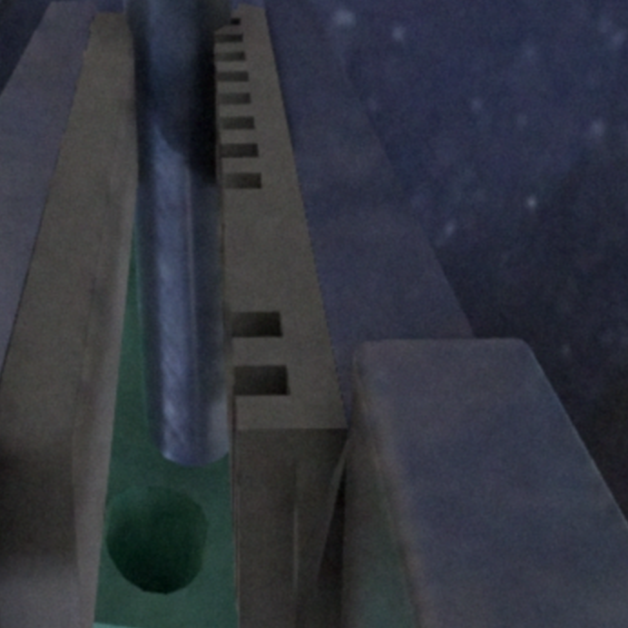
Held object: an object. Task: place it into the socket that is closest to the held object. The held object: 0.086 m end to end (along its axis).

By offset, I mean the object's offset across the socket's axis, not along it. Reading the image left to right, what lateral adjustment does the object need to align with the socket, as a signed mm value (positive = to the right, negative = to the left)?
-1.1 mm

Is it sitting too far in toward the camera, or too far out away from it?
Too far out away from it

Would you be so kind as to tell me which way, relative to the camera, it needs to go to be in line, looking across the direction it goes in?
Toward the camera

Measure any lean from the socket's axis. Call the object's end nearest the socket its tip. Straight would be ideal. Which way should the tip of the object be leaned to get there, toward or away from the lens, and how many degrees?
Toward the lens, 2°

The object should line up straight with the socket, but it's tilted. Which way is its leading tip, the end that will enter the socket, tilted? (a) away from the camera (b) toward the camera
a

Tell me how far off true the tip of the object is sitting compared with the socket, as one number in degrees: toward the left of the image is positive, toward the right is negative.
-11°
